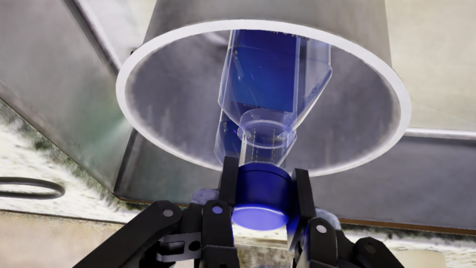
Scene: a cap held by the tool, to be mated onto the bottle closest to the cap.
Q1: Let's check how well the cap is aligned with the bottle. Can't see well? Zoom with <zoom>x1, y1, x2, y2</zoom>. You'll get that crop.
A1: <zoom>210, 140, 310, 240</zoom>
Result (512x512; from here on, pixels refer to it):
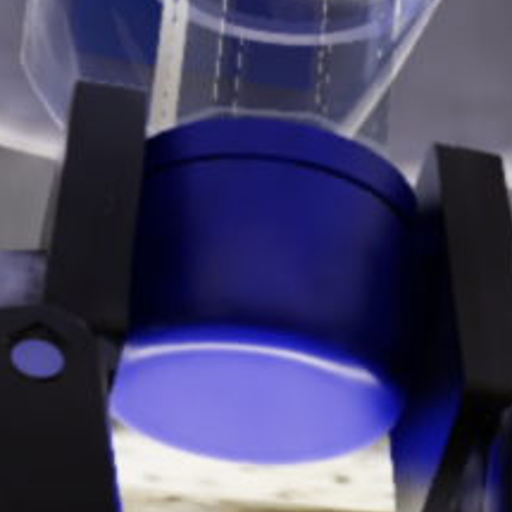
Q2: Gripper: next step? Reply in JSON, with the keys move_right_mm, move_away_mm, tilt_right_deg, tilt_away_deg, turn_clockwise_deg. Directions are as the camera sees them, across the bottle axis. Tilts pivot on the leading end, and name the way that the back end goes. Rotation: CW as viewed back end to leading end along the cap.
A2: {"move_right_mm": 0.1, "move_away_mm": 0.2, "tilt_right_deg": 0, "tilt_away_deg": 10, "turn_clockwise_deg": 0}
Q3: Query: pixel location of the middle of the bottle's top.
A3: [267, 158]
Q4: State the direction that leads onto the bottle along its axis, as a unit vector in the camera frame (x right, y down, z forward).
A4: [0.12, -0.88, 0.47]
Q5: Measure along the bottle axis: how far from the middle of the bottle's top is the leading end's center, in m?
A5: 0.005 m
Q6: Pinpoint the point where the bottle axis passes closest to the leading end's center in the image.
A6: [263, 206]
